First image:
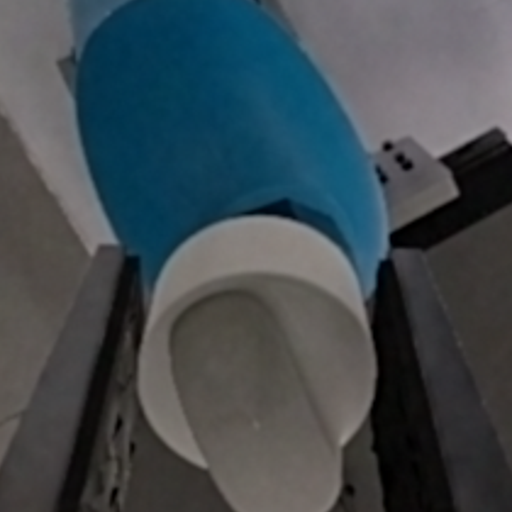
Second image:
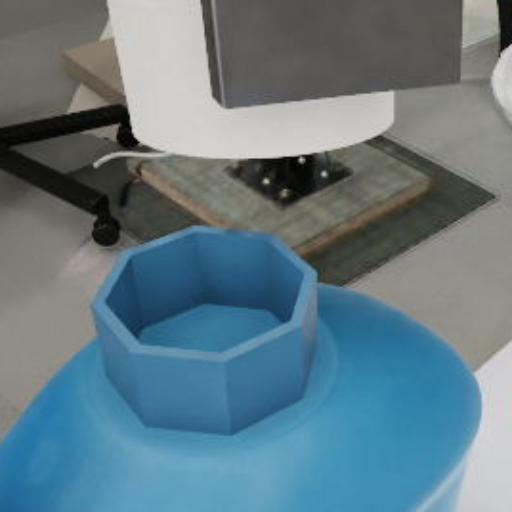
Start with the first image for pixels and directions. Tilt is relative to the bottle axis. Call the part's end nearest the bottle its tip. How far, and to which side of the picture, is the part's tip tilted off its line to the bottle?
12.3° to the right

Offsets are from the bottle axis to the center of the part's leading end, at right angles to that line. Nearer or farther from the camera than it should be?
nearer

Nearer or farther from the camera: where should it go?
farther

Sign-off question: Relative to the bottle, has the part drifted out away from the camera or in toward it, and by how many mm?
In toward the camera, 14 mm

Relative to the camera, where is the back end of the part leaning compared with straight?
Toward the camera

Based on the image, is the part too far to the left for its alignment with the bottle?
Yes
